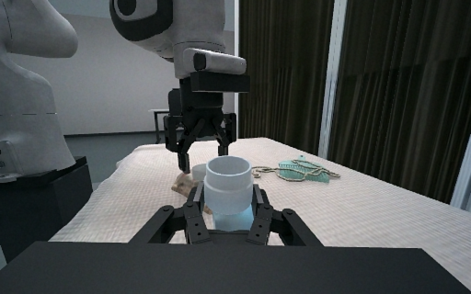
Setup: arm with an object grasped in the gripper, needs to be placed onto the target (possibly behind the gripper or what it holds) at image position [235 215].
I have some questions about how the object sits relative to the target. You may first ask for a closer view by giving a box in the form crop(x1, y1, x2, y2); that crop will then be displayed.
crop(140, 124, 310, 294)
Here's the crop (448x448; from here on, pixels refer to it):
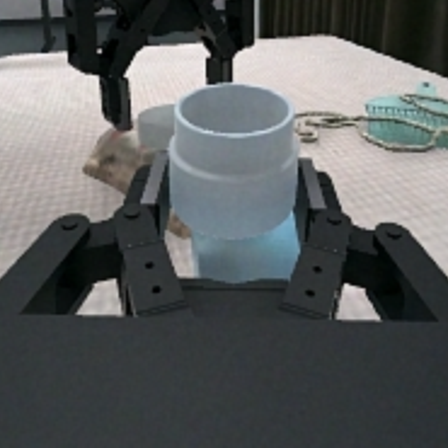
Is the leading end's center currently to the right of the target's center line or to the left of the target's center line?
Left
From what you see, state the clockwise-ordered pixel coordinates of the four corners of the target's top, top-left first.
(191, 219), (293, 207), (326, 268), (201, 285)
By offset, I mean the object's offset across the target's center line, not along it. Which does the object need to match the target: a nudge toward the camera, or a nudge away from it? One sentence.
It needs a nudge away from the camera.
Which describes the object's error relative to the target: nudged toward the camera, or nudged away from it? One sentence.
It's nudged toward the camera.
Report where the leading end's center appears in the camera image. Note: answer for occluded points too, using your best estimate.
(233, 197)
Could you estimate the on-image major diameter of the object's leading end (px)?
124 px
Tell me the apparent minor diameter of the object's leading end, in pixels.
76 px
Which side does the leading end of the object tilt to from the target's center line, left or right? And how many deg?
Left, 1.8 deg
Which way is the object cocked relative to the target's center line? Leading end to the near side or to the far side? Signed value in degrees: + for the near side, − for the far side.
-7.8
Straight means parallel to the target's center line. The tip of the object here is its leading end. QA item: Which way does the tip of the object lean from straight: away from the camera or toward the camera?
The tip leans 7.8° away from the camera.
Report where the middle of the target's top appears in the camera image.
(253, 241)
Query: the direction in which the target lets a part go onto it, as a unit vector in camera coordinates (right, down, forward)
[0.01, 0.97, 0.23]
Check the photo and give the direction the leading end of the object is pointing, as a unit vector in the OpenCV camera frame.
[-0.03, 0.93, 0.36]
